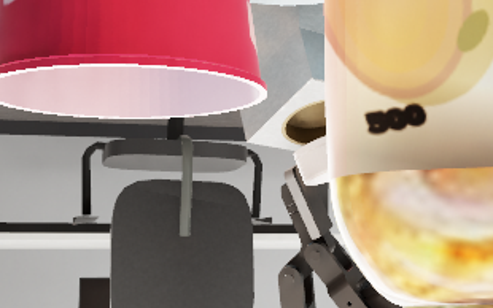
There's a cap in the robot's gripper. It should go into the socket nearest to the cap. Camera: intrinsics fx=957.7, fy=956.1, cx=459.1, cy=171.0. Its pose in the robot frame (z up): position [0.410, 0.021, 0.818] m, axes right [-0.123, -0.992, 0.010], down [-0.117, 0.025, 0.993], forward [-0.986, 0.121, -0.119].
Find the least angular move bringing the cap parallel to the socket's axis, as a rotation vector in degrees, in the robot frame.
[-2, 19, 7]
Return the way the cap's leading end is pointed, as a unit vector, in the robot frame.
[0.05, 0.35, -0.93]
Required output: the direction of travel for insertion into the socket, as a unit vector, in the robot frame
[-0.30, 0.31, -0.90]
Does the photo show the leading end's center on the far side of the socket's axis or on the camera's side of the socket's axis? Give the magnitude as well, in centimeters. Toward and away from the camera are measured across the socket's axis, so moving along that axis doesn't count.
far side, 0.23 cm
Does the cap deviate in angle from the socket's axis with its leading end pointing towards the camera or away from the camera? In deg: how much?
towards, 19.6°
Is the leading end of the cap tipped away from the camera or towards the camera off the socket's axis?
towards
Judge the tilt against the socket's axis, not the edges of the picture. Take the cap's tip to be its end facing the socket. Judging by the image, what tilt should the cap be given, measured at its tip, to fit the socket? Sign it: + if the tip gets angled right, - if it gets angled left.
6.1°
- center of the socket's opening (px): (323, 122)
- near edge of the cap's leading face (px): (329, 134)
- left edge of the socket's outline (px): (285, 132)
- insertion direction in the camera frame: [-0.28, -0.85, 0.44]
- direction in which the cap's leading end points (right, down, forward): [-0.36, -0.93, 0.10]
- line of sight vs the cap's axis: 79.8°
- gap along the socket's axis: 1.02 cm
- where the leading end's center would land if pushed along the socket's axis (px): (325, 125)
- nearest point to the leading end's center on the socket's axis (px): (328, 139)
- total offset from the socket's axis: 0.23 cm
